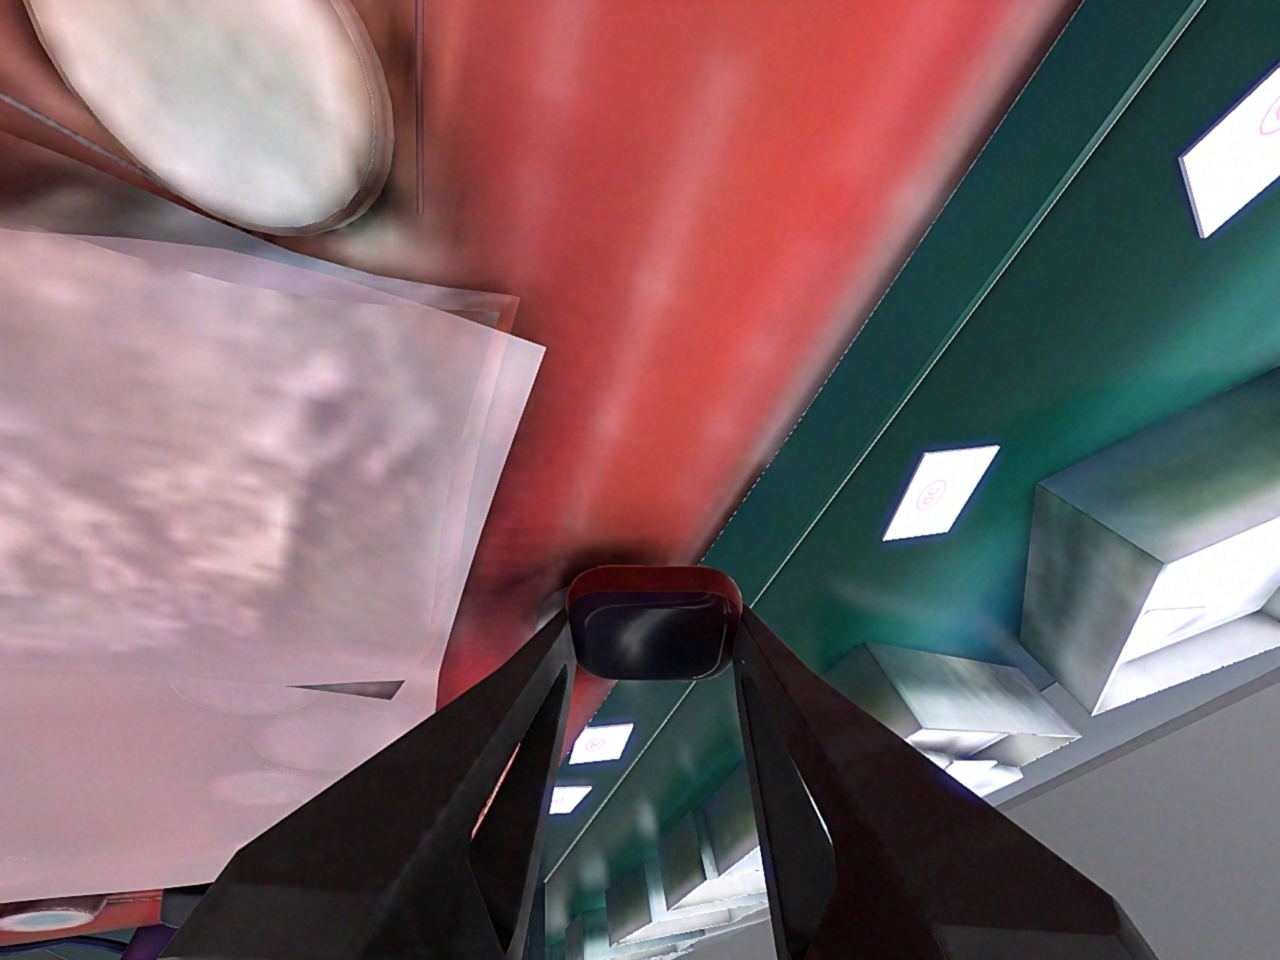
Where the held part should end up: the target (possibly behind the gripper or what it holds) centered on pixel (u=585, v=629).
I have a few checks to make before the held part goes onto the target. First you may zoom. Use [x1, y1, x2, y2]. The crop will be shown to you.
[450, 350, 890, 790]
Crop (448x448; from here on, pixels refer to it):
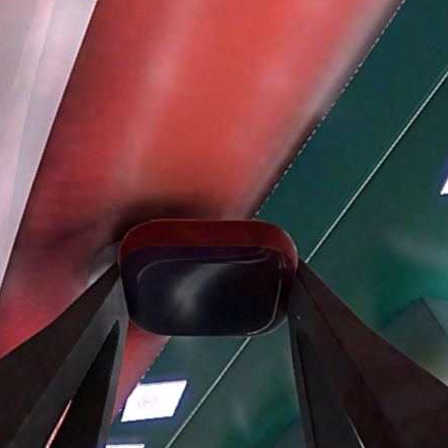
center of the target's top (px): [137, 284]
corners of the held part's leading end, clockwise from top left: [126, 214], [288, 215], [274, 300], [140, 299]
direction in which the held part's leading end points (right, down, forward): [0.02, -0.58, 0.81]
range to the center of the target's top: 13.6 cm
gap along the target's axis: 7.4 mm
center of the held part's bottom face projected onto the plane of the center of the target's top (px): [201, 240]
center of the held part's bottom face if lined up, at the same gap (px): [139, 307]
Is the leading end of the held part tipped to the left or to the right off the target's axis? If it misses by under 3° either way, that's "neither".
right
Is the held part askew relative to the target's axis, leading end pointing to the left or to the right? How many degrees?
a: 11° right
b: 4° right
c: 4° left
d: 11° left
a
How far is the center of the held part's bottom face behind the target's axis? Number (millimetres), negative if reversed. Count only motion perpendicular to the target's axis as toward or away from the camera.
-15.4
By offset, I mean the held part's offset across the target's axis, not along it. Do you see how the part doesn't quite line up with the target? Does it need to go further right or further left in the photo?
It needs to go further left.
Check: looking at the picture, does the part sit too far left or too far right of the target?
Too far right
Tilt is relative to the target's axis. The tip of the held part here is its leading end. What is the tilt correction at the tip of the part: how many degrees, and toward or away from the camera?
2° toward the camera
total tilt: 11°
